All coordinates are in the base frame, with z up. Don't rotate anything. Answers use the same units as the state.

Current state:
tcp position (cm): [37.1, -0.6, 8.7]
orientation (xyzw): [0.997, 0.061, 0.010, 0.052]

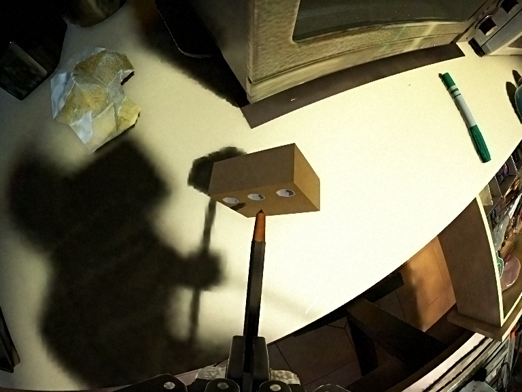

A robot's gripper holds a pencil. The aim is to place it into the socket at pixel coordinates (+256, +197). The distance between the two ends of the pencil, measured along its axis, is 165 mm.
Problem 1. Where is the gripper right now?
[37.1, -0.6, 8.7]

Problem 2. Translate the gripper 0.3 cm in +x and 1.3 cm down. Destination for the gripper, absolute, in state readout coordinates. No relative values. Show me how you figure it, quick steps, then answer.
Now at [37.1, -0.6, 8.7]
Move by [0.3, 0.0, -1.3]
x: 37.1 + 0.3 = 37.4
y: -0.6 + 0.0 = -0.6
z: 8.7 - 1.3 = 7.4
Final answer: [37.4, -0.6, 7.4]
